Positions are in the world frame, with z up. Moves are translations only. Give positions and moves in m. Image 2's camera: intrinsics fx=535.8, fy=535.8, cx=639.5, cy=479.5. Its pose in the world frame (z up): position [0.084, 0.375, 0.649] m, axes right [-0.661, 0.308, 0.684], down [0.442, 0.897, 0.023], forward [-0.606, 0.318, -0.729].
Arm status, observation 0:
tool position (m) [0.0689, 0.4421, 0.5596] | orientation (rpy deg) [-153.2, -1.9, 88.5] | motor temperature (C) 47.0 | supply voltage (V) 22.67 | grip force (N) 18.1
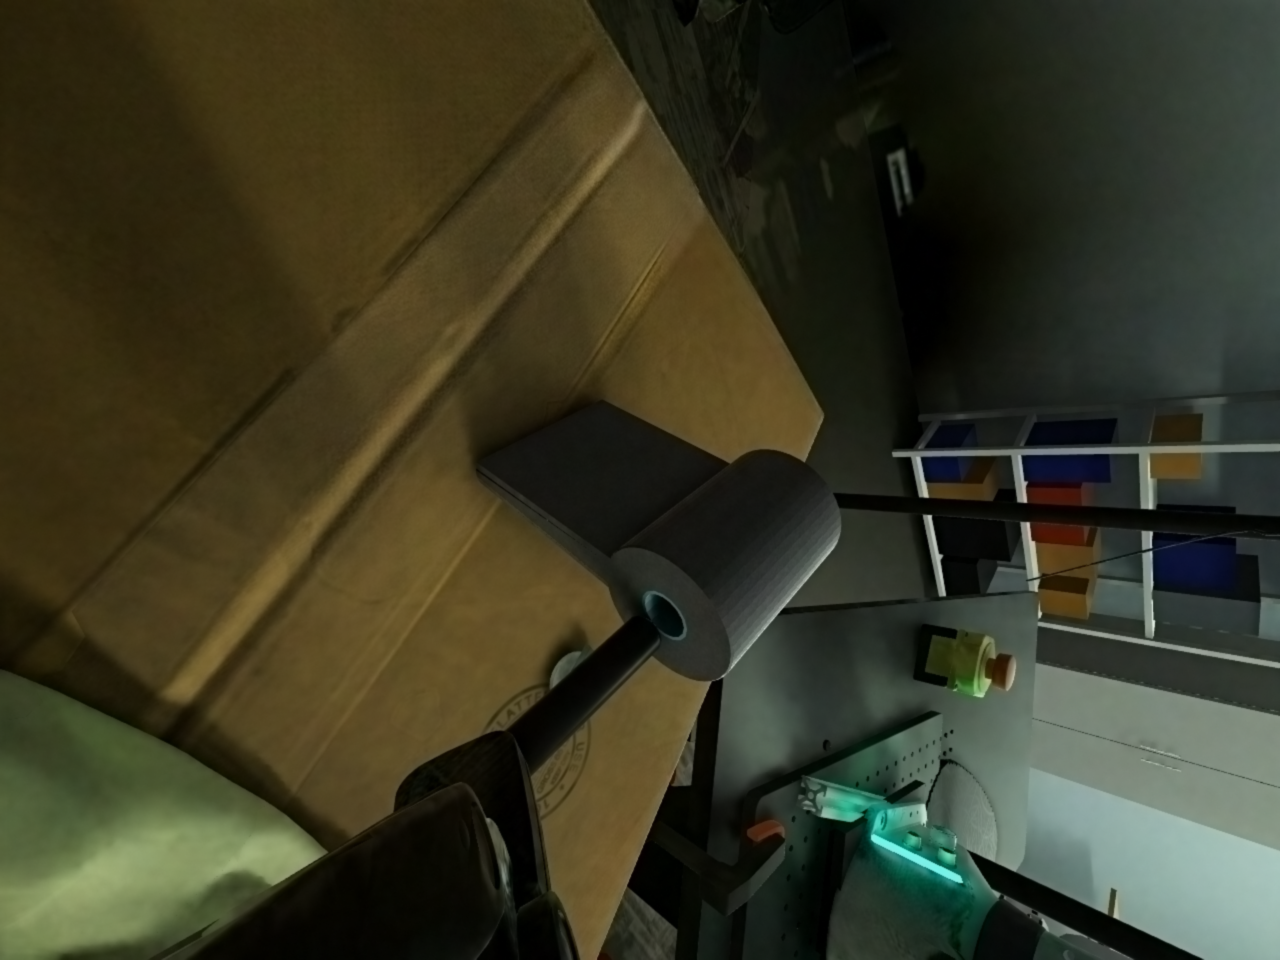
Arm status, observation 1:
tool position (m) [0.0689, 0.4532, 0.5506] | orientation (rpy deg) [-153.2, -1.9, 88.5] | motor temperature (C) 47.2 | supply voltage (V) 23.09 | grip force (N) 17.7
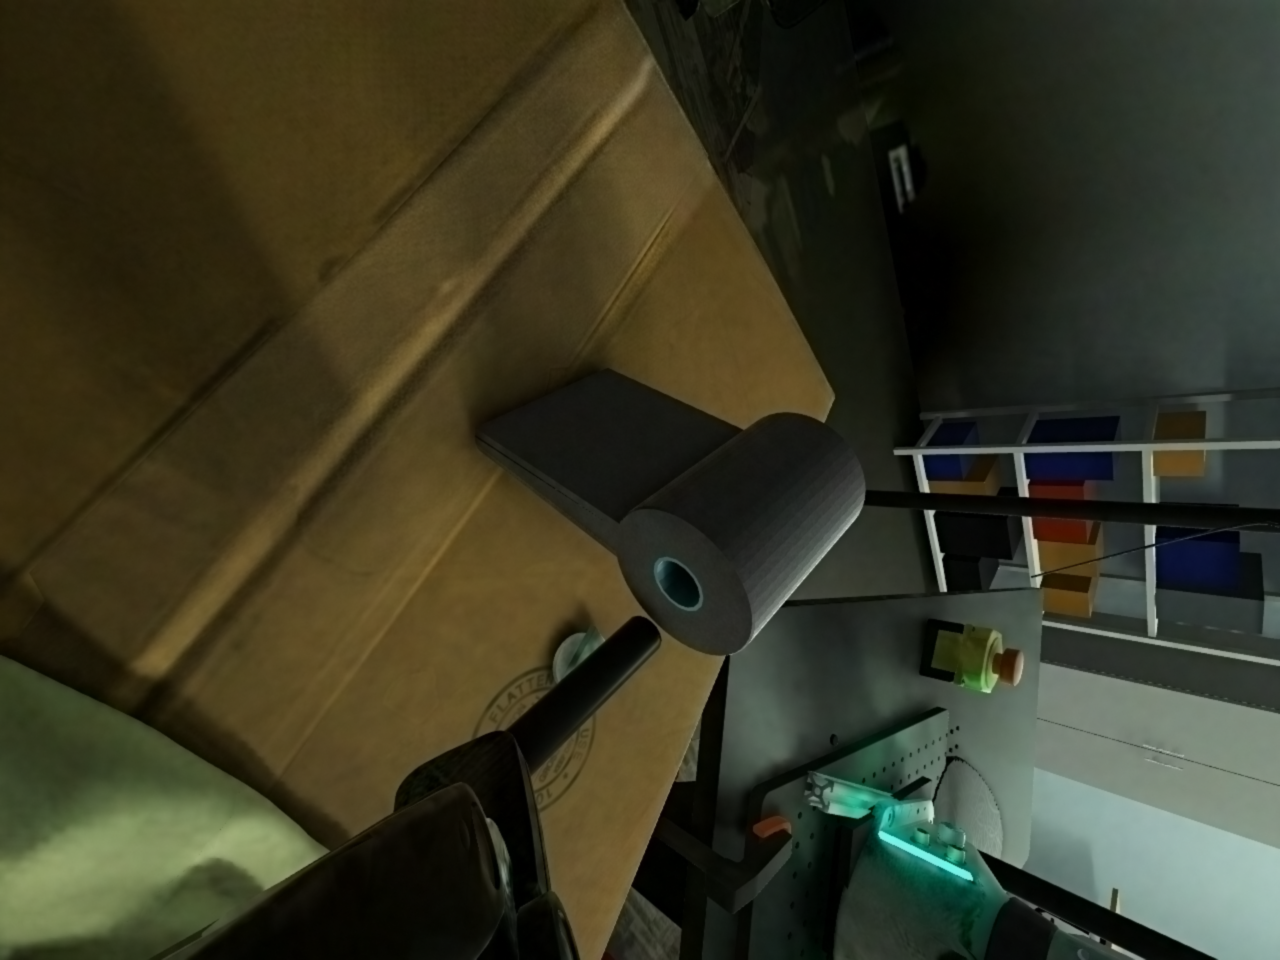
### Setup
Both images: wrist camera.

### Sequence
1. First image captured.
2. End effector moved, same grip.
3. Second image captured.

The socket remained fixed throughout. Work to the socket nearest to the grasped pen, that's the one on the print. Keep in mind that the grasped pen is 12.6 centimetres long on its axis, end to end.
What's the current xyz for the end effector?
[0.0689, 0.4532, 0.5506]
